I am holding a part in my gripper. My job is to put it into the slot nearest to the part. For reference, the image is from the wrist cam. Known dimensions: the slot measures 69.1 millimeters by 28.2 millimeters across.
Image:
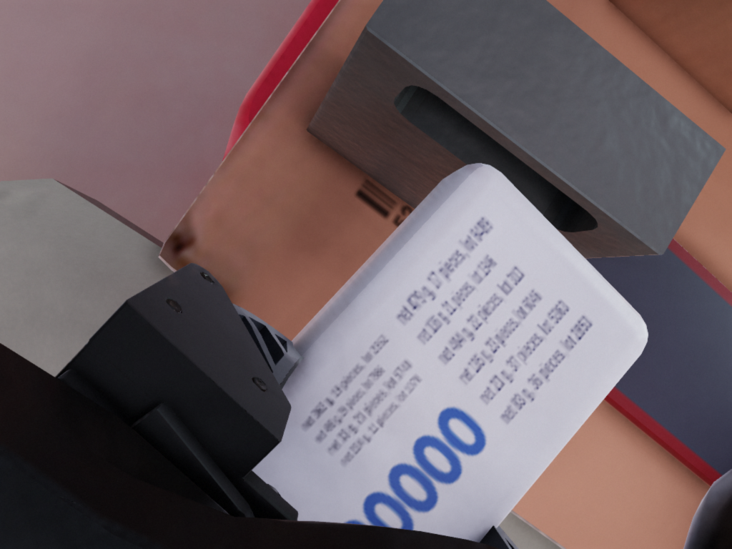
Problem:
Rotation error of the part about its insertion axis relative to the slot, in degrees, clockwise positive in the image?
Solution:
-2
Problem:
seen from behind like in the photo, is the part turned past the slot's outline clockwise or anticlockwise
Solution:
anticlockwise
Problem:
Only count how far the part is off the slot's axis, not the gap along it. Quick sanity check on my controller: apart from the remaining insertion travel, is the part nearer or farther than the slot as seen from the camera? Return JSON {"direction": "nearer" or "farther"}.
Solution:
{"direction": "nearer"}
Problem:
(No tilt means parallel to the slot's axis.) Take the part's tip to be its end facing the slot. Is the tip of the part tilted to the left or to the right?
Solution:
The tip is tilted to the right.
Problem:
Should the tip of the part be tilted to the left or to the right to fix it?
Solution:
The tip should be tilted to the left.
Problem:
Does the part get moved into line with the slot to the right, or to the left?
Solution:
left
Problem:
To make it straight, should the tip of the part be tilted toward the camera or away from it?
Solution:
The tip should be tilted 3° toward the camera.
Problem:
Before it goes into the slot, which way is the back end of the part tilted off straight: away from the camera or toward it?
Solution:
The back end is tilted 3° toward the camera.
